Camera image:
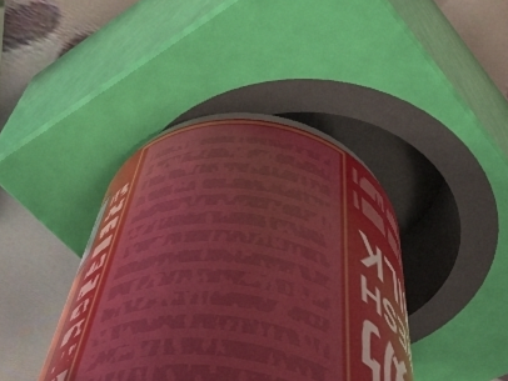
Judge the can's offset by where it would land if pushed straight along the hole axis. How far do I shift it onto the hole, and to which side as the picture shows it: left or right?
13 mm to the right
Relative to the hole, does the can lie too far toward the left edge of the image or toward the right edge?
It lies too far toward the left edge.
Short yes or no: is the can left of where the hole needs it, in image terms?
Yes
